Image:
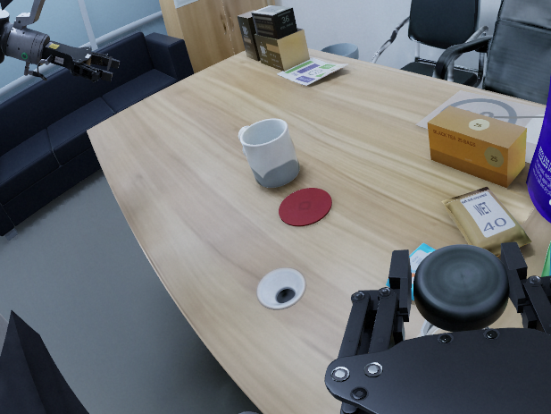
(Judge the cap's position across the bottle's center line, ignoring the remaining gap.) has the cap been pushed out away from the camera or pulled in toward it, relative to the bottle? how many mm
pulled in toward the camera, 12 mm

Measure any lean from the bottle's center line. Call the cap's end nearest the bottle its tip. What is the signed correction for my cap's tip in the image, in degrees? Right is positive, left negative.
4°

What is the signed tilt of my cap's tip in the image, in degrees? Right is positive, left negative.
-4°

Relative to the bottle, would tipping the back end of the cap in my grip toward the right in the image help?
No

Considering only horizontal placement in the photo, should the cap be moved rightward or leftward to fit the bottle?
It should be moved leftward.

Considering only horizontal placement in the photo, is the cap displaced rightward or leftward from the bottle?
It's displaced rightward.

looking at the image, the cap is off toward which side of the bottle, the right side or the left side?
the right side
